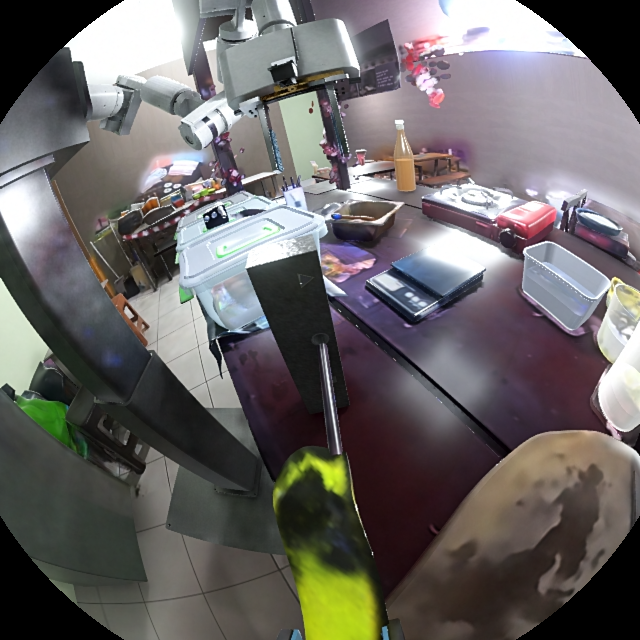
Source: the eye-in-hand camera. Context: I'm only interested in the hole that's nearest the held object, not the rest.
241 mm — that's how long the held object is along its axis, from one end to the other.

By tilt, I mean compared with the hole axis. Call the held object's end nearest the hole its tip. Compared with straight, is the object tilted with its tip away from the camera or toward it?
It's tilted with its tip away from the camera.
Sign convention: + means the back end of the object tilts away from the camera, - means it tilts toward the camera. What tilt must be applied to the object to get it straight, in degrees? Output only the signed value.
+2.5
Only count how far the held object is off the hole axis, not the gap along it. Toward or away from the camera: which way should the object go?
Toward the camera
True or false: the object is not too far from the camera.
False
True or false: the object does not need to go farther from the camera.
True
